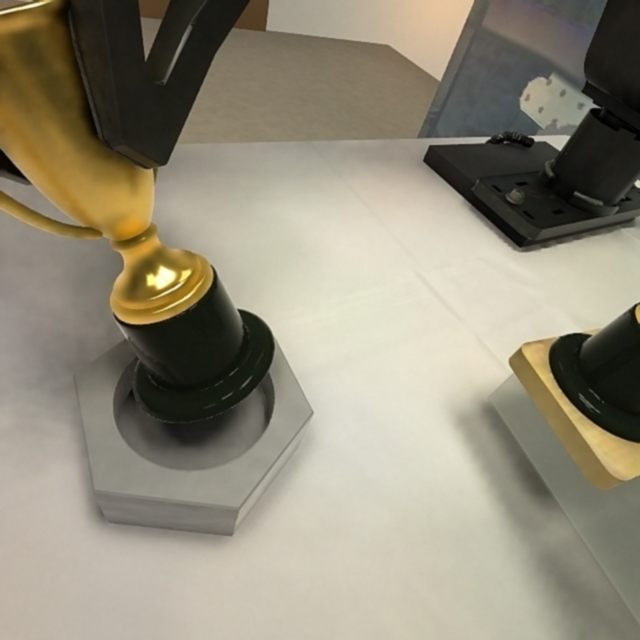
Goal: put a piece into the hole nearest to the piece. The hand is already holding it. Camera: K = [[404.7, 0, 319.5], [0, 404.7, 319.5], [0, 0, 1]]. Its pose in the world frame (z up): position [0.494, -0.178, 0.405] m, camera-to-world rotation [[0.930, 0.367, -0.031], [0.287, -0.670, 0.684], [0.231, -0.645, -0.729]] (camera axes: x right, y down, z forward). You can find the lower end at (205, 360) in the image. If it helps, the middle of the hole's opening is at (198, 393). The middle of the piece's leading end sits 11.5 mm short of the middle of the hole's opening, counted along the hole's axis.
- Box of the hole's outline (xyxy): [112, 333, 274, 470]
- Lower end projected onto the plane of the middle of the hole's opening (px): (204, 379)
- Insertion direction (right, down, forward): [-0.23, 0.64, 0.73]
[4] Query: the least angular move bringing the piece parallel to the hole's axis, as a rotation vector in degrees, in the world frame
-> [-2, 25, 0]
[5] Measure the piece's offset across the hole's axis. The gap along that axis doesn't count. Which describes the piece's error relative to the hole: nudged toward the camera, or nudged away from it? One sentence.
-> It's nudged away from the camera.
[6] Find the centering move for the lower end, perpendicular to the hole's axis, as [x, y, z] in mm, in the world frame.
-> [0.8, -6.2, 0.0]
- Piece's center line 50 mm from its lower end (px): (131, 231)
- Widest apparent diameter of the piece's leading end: 152 px
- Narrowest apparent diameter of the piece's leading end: 97 px
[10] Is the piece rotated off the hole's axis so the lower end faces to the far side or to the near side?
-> Near side
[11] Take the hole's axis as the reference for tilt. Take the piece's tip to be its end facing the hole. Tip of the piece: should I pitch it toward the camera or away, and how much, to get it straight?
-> Away, 10°
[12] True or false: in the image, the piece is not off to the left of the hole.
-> True
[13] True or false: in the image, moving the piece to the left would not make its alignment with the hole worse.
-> True
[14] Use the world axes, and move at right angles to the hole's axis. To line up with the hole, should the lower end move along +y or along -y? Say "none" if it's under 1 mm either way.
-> -y
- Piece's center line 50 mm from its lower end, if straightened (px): (210, 244)
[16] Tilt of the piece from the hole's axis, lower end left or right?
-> Right
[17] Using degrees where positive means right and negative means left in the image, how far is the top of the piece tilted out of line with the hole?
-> -23°
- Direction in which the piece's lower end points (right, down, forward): [0.18, 0.72, 0.67]
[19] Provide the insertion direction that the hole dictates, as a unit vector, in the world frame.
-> [0.00, 0.00, -1.00]
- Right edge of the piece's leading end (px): (275, 341)
